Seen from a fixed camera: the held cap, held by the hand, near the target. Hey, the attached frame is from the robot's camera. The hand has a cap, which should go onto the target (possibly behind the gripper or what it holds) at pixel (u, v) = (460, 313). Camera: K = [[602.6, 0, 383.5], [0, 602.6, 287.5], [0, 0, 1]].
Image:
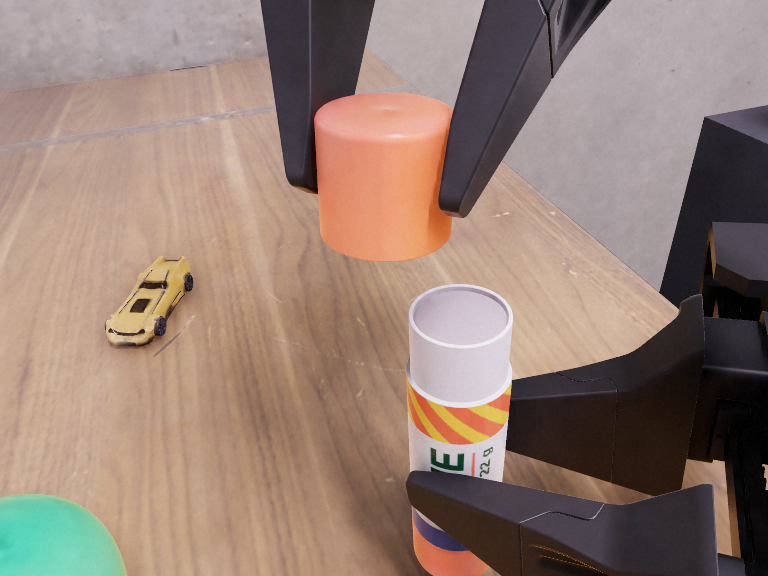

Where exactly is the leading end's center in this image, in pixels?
(385, 228)
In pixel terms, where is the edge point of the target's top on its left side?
(407, 313)
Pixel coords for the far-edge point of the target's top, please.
(457, 283)
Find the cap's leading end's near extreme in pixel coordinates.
(382, 262)
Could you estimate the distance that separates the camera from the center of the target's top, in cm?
14.4 cm
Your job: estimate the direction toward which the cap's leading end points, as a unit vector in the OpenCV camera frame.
[0.00, 0.84, 0.55]
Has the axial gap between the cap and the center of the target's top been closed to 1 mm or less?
No
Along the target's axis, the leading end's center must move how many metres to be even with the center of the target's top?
0.0255 m
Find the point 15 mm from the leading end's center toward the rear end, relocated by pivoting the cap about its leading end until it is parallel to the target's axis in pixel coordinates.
(381, 161)
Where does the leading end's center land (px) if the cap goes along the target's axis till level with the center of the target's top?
(391, 323)
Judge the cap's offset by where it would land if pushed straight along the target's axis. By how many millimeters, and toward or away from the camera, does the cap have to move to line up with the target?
3.7 mm away from the camera.
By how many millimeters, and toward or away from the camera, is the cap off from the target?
3.7 mm toward the camera.
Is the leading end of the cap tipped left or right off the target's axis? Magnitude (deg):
Left, 3°
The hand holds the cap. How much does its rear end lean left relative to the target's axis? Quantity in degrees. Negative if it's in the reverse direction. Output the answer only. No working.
-3
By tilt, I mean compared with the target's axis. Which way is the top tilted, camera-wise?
Away from the camera.
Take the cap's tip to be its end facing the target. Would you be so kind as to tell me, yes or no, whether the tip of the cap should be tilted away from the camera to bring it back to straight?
Yes
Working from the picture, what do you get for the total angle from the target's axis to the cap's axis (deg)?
4°
